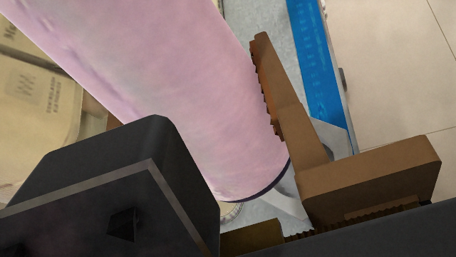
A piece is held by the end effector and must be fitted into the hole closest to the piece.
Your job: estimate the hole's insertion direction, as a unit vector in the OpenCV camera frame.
[0.39, 0.34, 0.86]
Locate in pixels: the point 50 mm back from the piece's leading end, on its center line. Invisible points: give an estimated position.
(184, 85)
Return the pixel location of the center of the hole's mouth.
(298, 162)
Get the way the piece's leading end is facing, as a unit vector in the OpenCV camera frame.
[0.40, 0.48, 0.78]
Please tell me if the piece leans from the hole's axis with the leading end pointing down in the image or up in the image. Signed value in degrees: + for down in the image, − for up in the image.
9
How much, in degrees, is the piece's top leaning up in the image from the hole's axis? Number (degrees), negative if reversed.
9
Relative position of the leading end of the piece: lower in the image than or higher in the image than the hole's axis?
Lower
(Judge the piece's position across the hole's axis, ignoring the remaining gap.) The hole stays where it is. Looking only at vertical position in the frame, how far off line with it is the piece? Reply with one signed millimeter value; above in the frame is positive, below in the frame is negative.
-23.4 mm
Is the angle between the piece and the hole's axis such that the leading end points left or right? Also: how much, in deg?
Right, 1°
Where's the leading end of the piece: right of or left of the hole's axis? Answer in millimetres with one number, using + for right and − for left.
-2.7
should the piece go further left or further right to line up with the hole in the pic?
further right
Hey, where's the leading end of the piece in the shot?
(241, 151)
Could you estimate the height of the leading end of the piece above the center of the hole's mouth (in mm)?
110.0 mm
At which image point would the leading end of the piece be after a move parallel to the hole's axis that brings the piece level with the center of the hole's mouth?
(296, 195)
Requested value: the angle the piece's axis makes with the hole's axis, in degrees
10°
